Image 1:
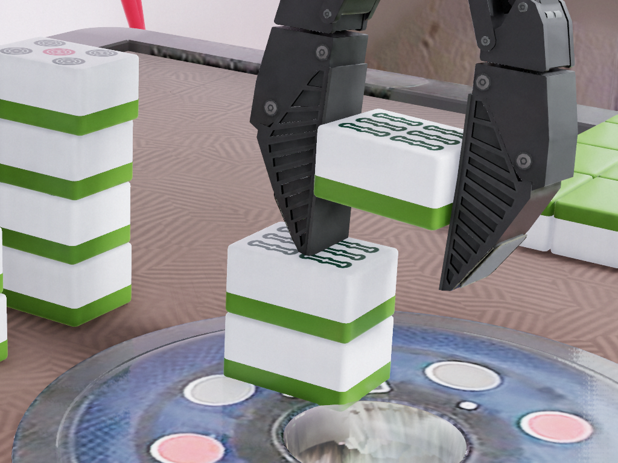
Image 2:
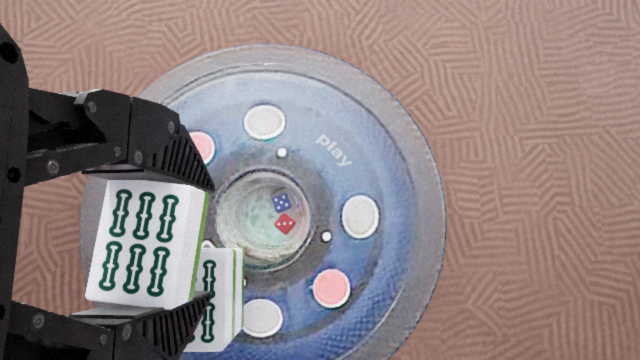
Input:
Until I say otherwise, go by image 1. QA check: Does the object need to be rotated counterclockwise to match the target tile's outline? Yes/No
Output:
Yes
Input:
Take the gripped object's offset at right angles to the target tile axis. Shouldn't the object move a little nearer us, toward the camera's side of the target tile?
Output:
No
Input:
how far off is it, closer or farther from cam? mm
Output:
closer, 8.9 mm
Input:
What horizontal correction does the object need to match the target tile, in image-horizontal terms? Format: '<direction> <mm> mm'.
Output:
left 29.0 mm
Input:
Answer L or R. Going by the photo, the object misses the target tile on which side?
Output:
R
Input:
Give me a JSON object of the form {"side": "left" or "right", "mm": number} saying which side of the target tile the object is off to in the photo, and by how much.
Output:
{"side": "right", "mm": 29.0}
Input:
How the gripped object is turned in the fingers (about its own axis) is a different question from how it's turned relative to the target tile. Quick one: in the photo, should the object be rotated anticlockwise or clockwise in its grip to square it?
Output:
It should be rotated anticlockwise in its grip.
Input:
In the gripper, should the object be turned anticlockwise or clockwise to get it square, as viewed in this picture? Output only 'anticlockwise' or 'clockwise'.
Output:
anticlockwise
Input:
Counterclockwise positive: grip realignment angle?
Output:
+7°
